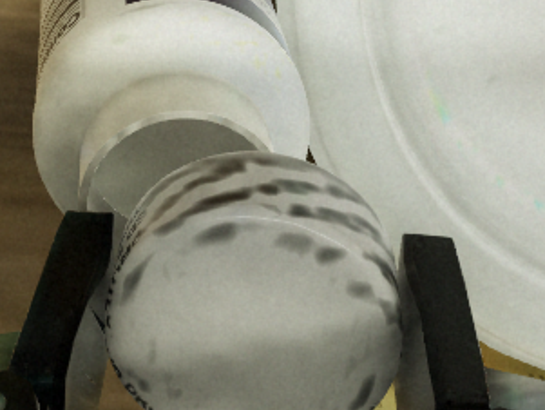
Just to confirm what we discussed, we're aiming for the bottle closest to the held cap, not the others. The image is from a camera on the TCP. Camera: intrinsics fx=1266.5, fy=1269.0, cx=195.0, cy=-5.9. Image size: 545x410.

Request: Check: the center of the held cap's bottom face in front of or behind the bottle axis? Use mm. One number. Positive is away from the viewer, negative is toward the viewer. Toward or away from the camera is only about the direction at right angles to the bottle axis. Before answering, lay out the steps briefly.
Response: Leading end at x=256, y=264, bottle at x=182, y=204
Gap along the axis ≈ 12.5 mm
Pushed straight on, it lands at x=245, y=217
Its miss has a component of 24.8 px away from the viewer
Scale that way ≈ 5.74 px/mm
Offset = 24.8 / 5.74 = 4.3 mm
Answer: 4.3

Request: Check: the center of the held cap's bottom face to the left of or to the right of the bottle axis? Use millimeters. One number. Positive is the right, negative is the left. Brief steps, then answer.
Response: Leading end at x=256, y=264, bottle at x=182, y=204
Gap along the axis ≈ 12.5 mm
Pushed straight on, it lands at x=245, y=217
Its miss has a component of 59.7 px to the right
Scale that way ≈ 6.67 px/mm
Offset = 59.7 / 6.67 = 9.0 mm
Answer: 9.0

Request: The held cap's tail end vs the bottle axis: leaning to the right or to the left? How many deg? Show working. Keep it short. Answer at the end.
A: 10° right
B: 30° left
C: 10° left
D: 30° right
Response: Leading end at x=256, y=264
10 mm back along its center line: x=253, y=307
If it were straight, that would be at x=266, y=306
The difference has a component of 12.7 px to the left
At about 7.44 px/mm, that's 12.7 / 7.44 = 1.7 mm
Its tail end leans asin(1.7 / 10) = 10° that way, so its leading end points to the right
Answer: C

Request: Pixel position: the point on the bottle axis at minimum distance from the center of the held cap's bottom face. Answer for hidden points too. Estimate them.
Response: x=189, y=250
